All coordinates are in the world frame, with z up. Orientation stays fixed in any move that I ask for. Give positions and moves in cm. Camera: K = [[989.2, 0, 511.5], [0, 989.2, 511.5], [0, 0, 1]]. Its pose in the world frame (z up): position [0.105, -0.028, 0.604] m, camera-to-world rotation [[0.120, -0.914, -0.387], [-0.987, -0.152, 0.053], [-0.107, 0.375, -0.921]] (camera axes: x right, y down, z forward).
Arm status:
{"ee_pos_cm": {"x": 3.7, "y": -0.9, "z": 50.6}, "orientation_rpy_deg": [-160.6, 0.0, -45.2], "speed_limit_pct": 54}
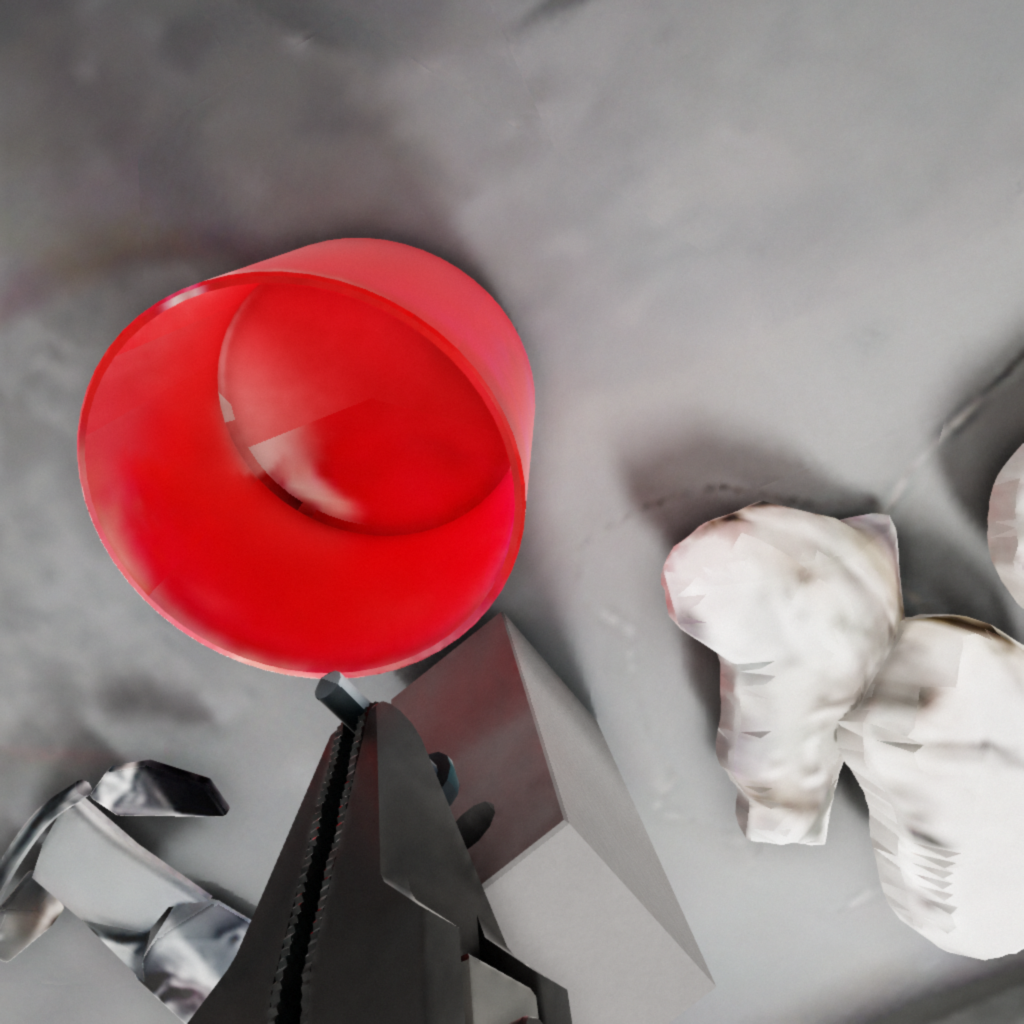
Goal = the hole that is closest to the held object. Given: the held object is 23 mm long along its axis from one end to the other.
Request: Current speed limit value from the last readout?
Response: 54%
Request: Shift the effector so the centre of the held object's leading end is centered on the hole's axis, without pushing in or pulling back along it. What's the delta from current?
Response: {"x": 0.0, "y": 0.0, "z": 0.0}
